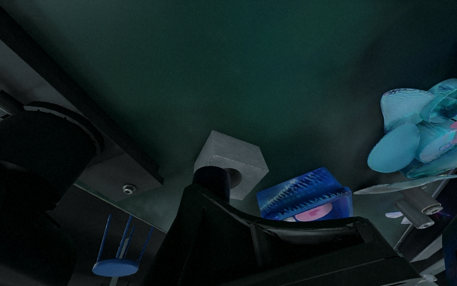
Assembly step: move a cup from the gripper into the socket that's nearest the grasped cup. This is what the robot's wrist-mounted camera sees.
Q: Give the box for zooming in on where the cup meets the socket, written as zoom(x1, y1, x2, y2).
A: zoom(160, 110, 270, 220)
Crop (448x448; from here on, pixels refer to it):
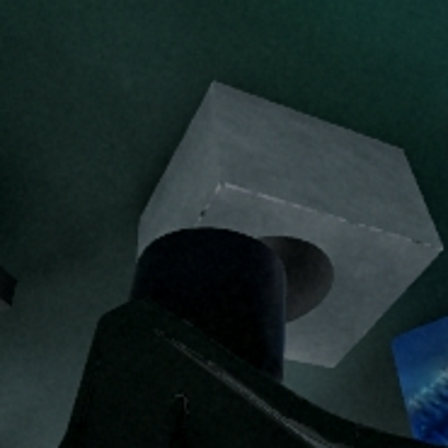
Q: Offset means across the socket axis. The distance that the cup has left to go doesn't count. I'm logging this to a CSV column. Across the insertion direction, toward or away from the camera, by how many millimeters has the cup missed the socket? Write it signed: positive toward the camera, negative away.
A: 22.6
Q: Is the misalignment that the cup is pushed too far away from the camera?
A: No
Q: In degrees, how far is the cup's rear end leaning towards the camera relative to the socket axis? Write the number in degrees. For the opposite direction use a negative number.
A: -4
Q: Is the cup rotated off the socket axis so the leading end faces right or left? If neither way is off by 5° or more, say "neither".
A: right
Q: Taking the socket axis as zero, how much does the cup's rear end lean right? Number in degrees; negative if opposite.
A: -9
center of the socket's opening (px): (265, 284)
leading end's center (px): (211, 273)
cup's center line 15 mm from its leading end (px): (204, 328)
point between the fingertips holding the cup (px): (207, 339)
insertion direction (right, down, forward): [-0.12, -0.62, 0.78]
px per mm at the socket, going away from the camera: 2.2
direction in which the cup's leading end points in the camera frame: [0.04, -0.68, 0.73]
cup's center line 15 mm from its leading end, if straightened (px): (213, 324)
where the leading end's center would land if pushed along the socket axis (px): (209, 235)
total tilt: 10°
